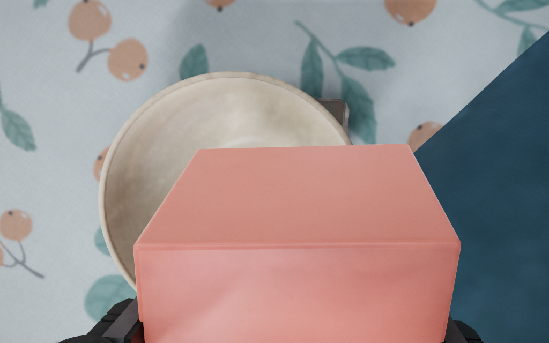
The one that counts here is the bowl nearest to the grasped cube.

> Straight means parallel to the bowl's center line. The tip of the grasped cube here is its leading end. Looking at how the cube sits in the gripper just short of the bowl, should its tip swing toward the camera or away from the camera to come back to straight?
Its tip should swing 10° away from the camera.
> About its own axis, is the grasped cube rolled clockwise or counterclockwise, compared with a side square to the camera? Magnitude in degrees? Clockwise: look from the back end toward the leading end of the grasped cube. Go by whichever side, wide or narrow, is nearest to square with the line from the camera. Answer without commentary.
Counterclockwise, 1 degree
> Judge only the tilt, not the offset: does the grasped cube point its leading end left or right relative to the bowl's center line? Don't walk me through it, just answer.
Right
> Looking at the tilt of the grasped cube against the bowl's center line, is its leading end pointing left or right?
Right
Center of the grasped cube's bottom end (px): (296, 242)
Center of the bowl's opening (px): (233, 209)
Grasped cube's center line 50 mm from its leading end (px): (290, 332)
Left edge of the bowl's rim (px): (103, 192)
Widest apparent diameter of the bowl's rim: 259 px
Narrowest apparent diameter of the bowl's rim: 249 px
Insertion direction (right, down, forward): [0.02, -0.20, 0.98]
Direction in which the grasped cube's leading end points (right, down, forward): [0.07, -0.36, 0.93]
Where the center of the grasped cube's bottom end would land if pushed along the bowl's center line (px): (294, 213)
